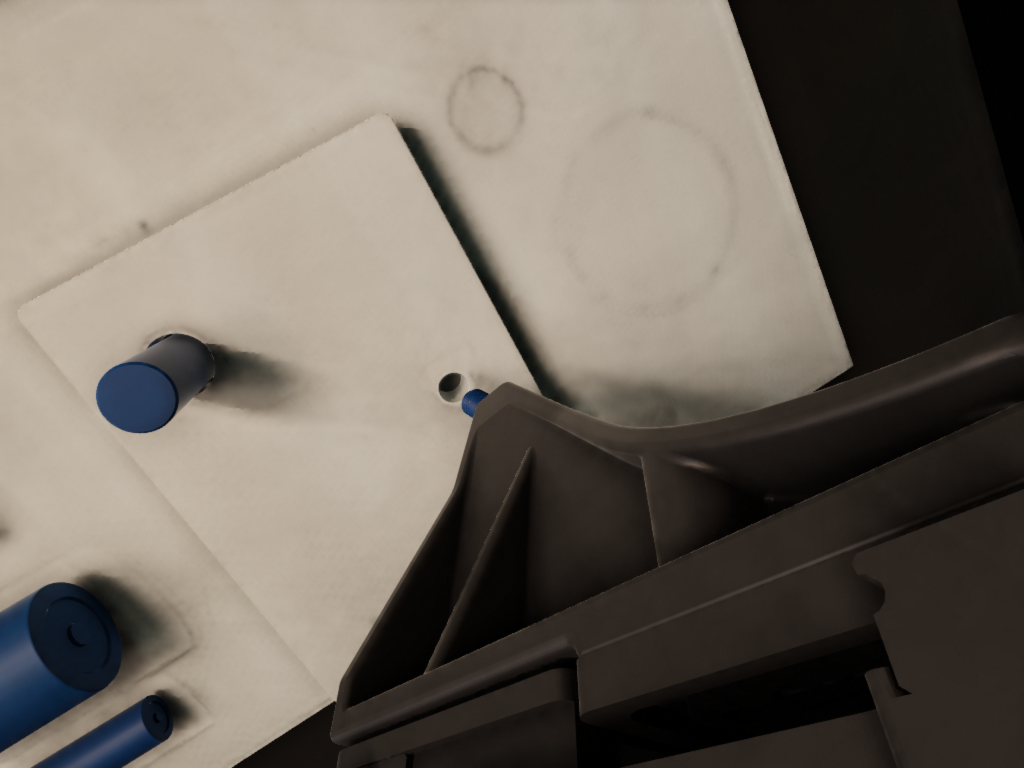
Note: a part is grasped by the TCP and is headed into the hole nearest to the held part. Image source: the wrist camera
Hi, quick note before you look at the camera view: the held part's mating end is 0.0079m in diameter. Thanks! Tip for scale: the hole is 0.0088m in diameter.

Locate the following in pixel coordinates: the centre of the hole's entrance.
(454, 387)
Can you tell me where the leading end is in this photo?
(474, 402)
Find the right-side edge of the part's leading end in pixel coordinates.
(487, 400)
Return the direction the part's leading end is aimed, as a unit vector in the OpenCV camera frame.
[-0.45, -0.20, 0.87]
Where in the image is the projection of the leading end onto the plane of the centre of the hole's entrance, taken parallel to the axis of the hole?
(465, 391)
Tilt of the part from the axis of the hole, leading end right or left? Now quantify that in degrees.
Unclear from this view: probably between 21° left and 10° right. I'd look again from closer, or from another side.
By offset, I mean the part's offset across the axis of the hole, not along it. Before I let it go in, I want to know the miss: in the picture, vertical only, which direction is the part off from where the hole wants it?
Down
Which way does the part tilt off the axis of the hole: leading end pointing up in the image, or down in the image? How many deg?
Hard to tell from this view: probably between 16° up and 16° down. I'd look again from closer, or from another side.
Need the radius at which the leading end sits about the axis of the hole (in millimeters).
3.7 mm
